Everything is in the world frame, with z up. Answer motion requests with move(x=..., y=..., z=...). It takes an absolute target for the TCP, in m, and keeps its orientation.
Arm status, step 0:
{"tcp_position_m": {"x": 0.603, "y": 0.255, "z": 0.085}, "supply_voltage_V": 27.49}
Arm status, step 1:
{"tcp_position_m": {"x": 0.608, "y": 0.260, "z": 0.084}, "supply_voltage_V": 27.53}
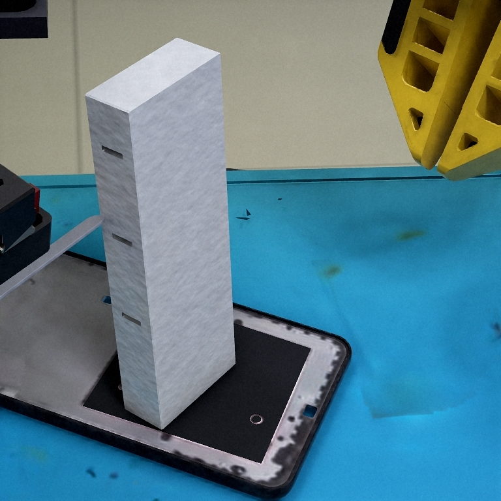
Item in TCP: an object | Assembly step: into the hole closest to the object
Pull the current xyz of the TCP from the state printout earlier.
{"x": 0.608, "y": 0.260, "z": 0.084}
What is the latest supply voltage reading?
27.53 V
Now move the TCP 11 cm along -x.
move(x=0.498, y=0.260, z=0.084)
